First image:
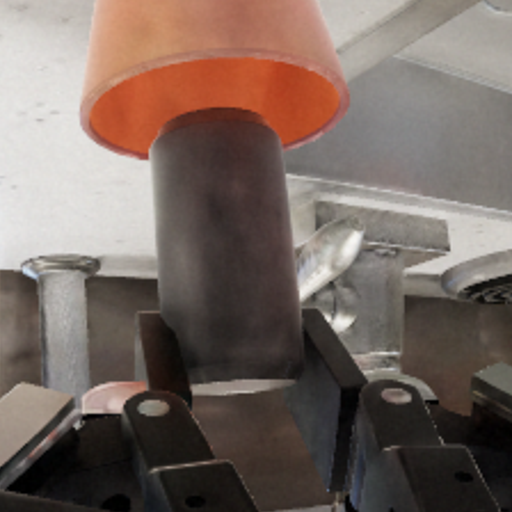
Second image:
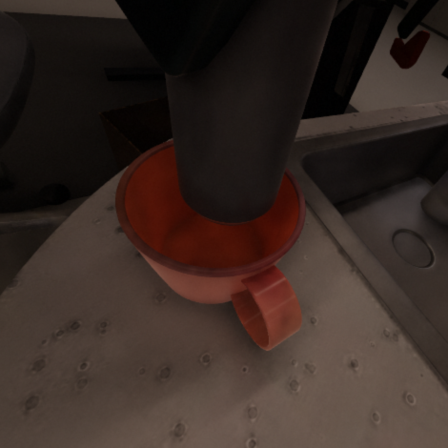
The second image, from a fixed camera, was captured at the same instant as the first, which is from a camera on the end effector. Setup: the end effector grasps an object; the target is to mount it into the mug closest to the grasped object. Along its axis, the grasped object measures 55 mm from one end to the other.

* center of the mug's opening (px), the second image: (219, 191)
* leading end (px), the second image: (229, 194)
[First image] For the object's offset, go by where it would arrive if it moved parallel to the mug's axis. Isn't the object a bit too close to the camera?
No
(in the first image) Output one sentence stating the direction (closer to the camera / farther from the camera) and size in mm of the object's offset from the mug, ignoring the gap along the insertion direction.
The object is 3.9 mm farther from the camera.
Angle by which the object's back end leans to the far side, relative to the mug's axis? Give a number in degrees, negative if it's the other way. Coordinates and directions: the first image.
-1.5
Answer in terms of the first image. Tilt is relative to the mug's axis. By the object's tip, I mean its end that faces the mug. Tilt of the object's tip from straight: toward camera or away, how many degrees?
Away, 1.5°
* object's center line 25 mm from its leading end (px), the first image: (224, 242)
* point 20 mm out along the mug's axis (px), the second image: (223, 135)
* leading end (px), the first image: (213, 131)
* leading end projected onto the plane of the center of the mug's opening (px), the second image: (228, 198)
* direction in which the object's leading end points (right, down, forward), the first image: [-0.05, -0.97, 0.24]
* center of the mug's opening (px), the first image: (215, 117)
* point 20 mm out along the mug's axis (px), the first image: (223, 207)
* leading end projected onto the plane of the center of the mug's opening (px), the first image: (212, 125)
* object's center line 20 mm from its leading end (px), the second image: (234, 137)
